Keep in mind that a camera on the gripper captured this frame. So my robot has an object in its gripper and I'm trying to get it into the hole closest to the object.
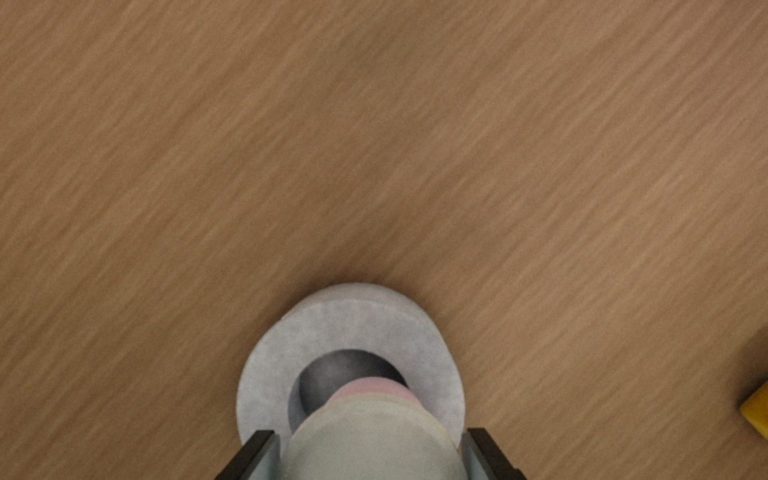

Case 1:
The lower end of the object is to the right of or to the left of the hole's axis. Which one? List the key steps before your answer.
Leading end at (373, 433), hole at (350, 410)
Gap along the axis ≈ 2.3 mm
Pushed straight in, it lands at (373, 430)
Its miss has a component of 25.5 px to the right
Scale that way ≈ 2.51 px/mm
Offset = 25.5 / 2.51 = 10.2 mm
Answer: right

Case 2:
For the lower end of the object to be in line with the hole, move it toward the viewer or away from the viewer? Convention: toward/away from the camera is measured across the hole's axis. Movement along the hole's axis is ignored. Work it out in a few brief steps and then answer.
Leading end at (373, 433), hole at (350, 410)
Gap along the axis ≈ 2.3 mm
Pushed straight in, it lands at (373, 430)
Its miss has a component of 17.2 px away from the viewer
Scale that way ≈ 2.46 px/mm
Offset = 17.2 / 2.46 = 7.0 mm
Answer: toward

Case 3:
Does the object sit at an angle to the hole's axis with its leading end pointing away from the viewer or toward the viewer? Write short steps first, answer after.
Leading end at (373, 433)
30 mm back along its center line: (371, 469)
If it were straight, that would be at (370, 479)
The difference has a component of 9.3 px toward the viewer
At about 3.01 px/mm, that's 9.3 / 3.01 = 3.1 mm
Its rear end leans asin(3.1 / 30) = 6° that way, so its leading end points away from the viewer
Answer: away
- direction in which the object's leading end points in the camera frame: [-0.01, 0.06, 1.00]
